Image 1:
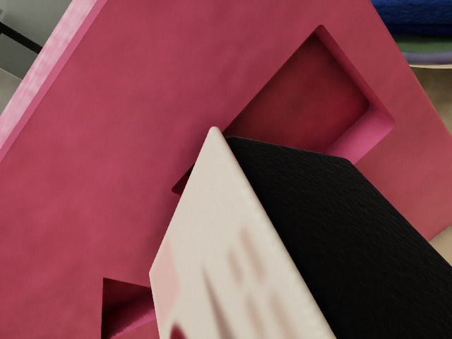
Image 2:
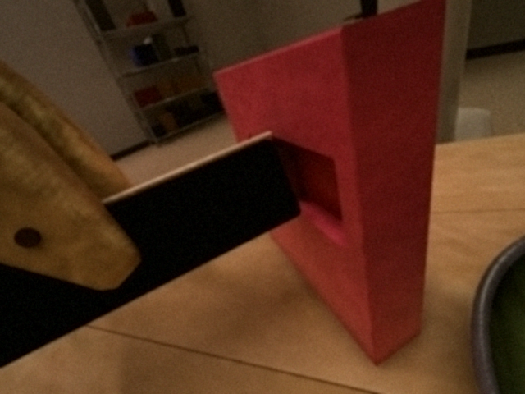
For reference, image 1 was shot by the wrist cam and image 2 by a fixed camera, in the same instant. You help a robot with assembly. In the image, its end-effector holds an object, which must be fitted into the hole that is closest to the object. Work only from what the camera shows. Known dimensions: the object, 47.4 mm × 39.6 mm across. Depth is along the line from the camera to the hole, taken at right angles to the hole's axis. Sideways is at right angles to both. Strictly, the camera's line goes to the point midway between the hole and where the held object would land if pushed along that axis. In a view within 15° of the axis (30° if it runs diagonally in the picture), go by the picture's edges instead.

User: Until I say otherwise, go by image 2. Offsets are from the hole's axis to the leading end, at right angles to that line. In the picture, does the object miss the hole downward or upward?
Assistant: It misses upward in the picture.
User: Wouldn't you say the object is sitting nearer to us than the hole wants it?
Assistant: No
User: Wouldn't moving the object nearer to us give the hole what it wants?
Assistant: Yes
